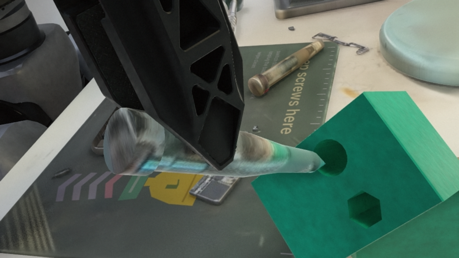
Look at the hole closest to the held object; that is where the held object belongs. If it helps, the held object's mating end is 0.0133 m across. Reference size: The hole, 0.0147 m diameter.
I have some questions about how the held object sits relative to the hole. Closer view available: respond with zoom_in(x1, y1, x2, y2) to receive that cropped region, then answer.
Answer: zoom_in(210, 90, 370, 250)
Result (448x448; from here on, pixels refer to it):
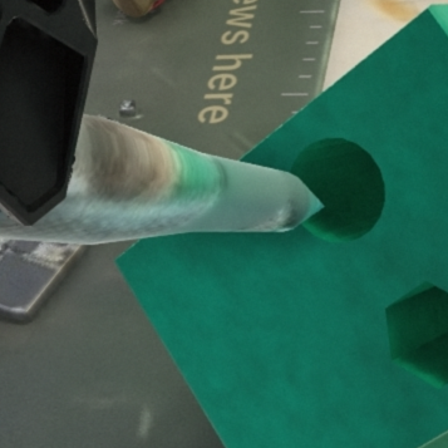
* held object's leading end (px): (324, 206)
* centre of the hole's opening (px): (335, 190)
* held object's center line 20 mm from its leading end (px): (229, 195)
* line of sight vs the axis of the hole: 27°
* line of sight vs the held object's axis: 37°
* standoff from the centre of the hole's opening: 2.9 mm
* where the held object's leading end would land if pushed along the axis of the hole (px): (334, 203)
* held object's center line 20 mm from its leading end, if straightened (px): (253, 225)

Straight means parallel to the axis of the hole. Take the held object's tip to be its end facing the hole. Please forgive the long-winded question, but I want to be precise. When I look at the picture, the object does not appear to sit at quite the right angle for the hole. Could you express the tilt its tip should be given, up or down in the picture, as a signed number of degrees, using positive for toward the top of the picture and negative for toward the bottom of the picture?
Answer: +13°

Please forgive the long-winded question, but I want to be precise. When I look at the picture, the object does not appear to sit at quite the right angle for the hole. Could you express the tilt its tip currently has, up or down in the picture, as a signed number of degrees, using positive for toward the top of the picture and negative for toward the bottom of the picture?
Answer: -13°

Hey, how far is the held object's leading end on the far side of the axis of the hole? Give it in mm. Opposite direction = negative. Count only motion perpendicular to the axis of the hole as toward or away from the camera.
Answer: 0.8

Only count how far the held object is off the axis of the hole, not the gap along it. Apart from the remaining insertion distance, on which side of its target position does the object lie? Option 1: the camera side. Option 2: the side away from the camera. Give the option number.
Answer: 2

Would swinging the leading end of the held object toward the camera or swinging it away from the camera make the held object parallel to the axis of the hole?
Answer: away
